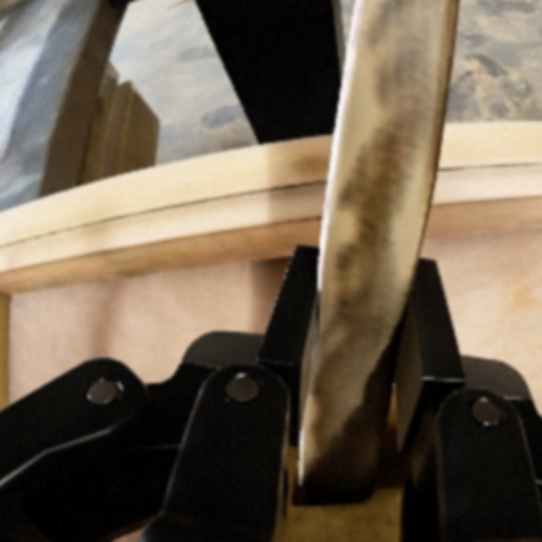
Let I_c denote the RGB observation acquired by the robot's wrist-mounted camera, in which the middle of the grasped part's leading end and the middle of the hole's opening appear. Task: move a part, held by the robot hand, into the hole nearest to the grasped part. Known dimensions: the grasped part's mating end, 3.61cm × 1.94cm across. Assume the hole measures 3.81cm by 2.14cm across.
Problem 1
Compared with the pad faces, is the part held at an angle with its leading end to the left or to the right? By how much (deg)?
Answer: 0 degrees
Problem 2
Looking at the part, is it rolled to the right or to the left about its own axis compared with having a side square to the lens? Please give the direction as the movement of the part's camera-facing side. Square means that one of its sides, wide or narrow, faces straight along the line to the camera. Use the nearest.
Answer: Right
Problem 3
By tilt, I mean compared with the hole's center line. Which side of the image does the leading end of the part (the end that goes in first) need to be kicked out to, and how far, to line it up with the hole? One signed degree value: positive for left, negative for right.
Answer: -15°
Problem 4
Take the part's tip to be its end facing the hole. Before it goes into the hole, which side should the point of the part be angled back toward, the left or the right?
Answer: It should be angled back toward the right.
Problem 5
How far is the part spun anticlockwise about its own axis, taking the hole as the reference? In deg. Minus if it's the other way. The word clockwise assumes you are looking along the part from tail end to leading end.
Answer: +4
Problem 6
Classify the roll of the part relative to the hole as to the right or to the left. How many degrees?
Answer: Right, 4 degrees
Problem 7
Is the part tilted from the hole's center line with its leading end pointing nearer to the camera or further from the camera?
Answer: Further
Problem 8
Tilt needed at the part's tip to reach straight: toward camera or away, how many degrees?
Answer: Toward, 5°
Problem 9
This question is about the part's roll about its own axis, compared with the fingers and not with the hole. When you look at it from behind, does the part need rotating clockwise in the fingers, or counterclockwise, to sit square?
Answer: clockwise
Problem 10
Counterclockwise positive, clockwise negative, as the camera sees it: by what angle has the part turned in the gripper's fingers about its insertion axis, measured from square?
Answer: 4°
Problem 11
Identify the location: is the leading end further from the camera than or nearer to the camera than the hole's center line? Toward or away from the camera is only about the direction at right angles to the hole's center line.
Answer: Further
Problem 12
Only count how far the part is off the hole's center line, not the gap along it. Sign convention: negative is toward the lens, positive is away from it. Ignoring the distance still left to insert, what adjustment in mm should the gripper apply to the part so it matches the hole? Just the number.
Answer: -2
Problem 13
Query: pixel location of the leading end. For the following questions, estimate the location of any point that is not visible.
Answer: (333, 444)
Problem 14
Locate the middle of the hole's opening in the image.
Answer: (335, 456)
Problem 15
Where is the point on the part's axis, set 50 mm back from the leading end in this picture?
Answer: (358, 278)
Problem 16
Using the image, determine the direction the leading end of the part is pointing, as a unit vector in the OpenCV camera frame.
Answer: [-0.14, 0.94, 0.30]
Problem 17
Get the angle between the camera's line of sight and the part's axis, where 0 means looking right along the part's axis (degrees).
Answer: 48 degrees
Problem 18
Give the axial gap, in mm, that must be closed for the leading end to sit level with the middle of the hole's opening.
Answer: 3 mm
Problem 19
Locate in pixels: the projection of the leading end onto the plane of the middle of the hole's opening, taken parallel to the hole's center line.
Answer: (335, 452)
